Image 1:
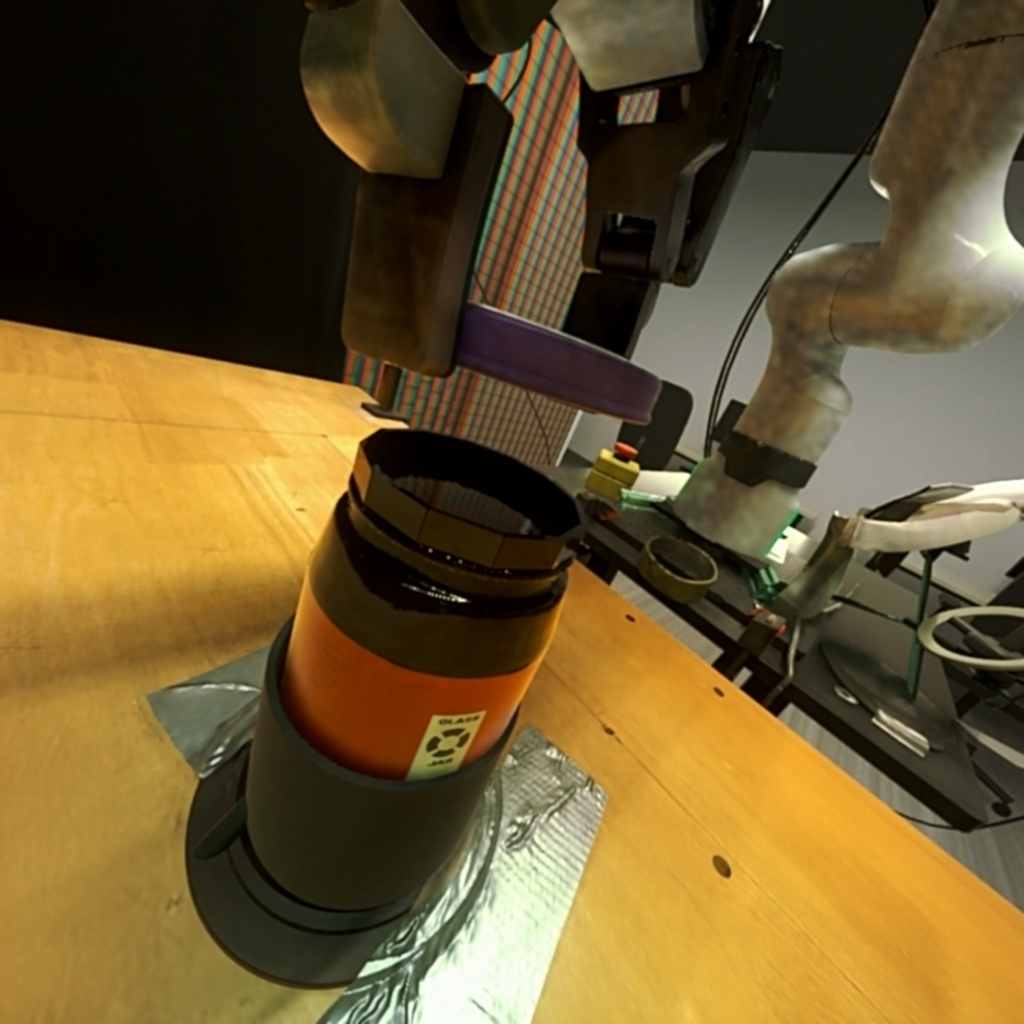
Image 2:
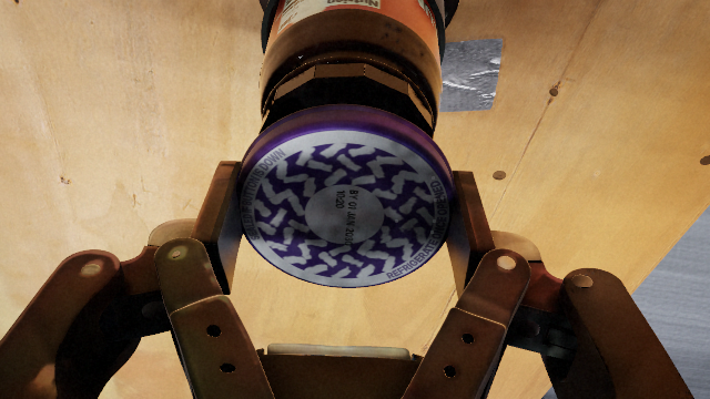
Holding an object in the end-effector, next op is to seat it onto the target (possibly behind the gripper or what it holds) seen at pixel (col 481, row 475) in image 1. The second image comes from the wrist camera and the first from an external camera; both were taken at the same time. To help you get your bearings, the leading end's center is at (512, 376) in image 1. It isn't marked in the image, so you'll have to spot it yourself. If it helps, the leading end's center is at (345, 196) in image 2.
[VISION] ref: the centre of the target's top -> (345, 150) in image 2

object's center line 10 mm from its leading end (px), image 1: (526, 332)
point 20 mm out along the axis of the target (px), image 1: (509, 401)
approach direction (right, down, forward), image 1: [-0.36, 0.85, 0.38]
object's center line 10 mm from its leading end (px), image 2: (344, 218)
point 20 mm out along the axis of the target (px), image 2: (343, 189)
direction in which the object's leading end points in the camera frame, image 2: [0.03, -0.65, 0.76]
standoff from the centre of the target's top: 25.5 mm
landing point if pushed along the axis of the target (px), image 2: (349, 144)
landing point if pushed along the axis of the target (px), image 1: (477, 470)
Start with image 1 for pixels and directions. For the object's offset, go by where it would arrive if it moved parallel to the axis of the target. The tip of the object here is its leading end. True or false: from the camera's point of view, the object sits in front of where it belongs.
False
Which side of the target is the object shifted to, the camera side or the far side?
The far side, 2.2 mm.
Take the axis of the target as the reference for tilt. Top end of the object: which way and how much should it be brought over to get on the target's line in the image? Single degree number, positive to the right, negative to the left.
3°
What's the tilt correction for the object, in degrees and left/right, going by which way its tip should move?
3° left
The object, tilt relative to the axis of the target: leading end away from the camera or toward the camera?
toward
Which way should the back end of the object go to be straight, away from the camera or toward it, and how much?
Toward the camera, 3 degrees.
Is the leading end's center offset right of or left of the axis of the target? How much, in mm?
left, 1.3 mm
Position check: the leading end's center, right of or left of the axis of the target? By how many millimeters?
left, 1.3 mm
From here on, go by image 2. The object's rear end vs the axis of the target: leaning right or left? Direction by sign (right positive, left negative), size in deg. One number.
0
